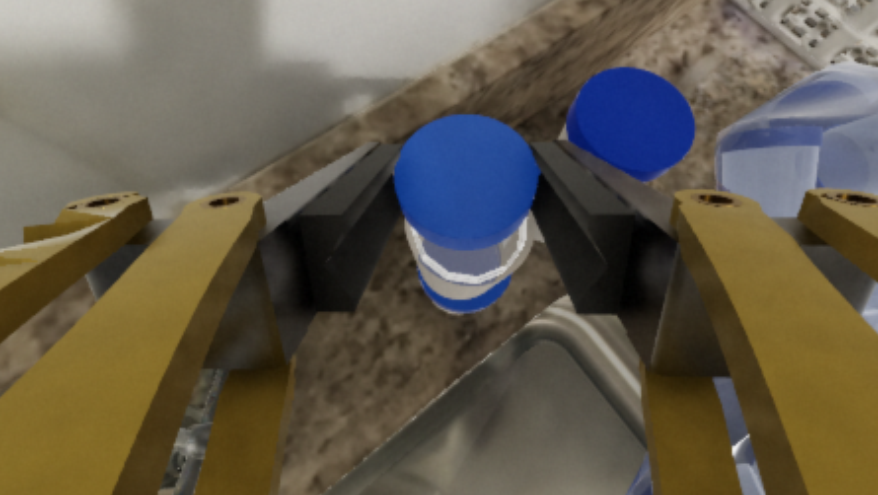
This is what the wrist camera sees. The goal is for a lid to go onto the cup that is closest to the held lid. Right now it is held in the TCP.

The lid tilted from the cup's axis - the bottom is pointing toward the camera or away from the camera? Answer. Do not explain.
Toward
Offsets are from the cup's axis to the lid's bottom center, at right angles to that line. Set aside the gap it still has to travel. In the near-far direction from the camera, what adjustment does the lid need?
Move it nearer the camera.
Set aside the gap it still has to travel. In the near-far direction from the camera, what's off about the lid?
It's too far from the camera.
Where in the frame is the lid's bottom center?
x=465, y=186
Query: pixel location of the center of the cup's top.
x=470, y=222
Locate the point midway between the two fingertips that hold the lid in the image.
x=466, y=171
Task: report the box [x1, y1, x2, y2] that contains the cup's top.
[411, 170, 527, 280]
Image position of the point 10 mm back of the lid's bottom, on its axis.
x=465, y=171
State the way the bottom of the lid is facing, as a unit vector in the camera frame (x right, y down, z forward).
[0.03, 0.40, 0.92]
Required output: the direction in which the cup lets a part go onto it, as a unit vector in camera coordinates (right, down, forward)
[-0.05, 0.31, 0.95]
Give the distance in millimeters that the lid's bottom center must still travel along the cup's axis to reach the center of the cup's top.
3.3 mm
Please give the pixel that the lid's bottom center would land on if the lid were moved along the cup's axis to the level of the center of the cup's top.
x=464, y=190
